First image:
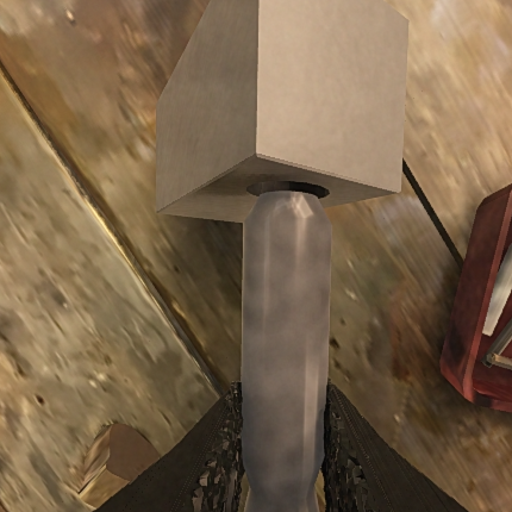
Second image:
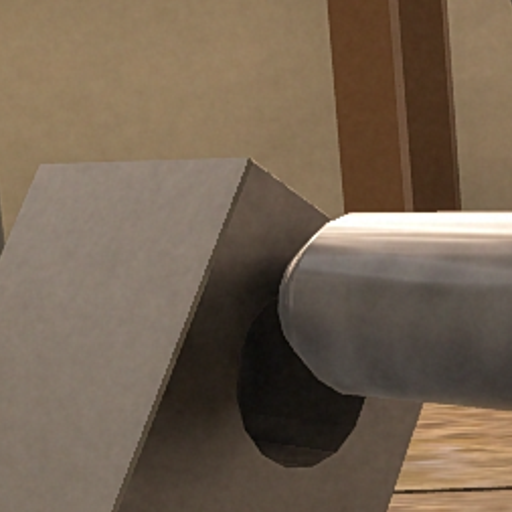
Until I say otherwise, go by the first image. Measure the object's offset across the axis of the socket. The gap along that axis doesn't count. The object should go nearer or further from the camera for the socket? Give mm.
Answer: Further, 10.5 mm.
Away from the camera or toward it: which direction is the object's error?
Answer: Toward the camera.
